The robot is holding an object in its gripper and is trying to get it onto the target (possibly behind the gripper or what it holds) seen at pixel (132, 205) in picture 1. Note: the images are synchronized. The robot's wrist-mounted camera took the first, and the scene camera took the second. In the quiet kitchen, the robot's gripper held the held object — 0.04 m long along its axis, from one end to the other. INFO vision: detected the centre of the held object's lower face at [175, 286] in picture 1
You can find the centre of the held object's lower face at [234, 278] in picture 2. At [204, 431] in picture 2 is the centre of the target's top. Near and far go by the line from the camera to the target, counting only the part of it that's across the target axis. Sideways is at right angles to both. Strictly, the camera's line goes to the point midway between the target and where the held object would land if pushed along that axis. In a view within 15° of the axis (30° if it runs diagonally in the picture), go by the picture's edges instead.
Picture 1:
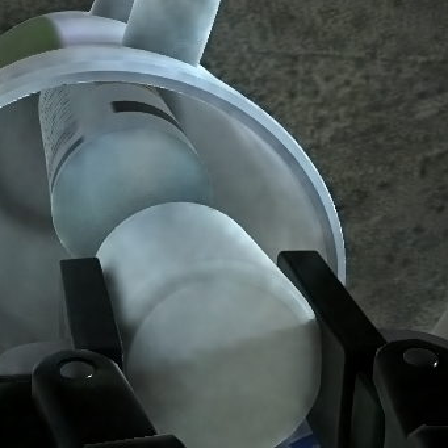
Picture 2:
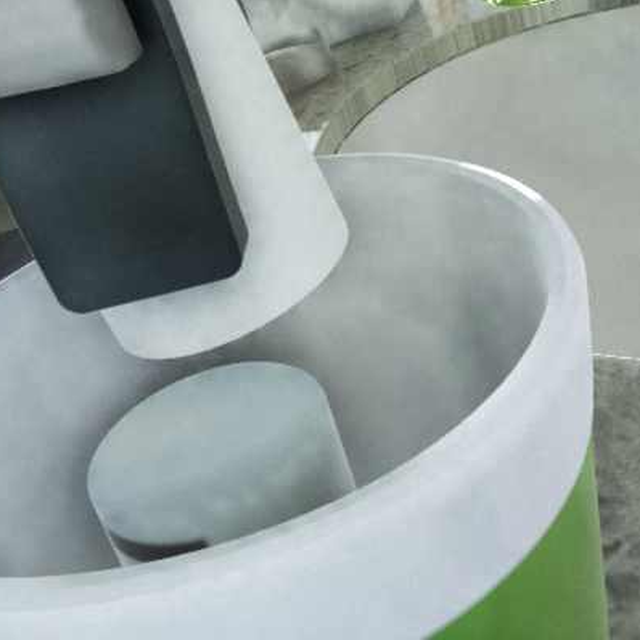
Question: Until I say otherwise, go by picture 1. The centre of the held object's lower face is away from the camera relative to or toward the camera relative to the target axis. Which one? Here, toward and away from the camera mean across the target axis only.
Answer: Away
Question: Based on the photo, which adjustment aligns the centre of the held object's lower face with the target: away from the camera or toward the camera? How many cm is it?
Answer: Toward, 1.09 cm
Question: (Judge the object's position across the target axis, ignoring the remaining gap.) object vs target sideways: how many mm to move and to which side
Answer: 2.6 mm, left
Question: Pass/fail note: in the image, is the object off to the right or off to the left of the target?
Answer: Off to the right
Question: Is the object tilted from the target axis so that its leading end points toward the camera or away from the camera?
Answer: Away
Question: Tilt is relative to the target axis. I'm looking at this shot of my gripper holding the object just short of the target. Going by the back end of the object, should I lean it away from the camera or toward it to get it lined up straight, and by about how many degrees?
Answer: Away from the camera, 8°
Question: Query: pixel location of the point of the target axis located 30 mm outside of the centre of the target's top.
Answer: [153, 267]
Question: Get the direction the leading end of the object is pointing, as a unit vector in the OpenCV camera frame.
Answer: [-0.02, -0.15, 0.99]
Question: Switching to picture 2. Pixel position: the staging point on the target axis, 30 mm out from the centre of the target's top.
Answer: [131, 247]
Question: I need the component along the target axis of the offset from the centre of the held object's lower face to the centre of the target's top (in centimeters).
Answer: 1.94 cm
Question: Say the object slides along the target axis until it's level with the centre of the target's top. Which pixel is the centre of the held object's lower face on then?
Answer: [274, 391]
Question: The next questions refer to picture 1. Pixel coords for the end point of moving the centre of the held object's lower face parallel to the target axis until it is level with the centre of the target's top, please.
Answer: [159, 245]
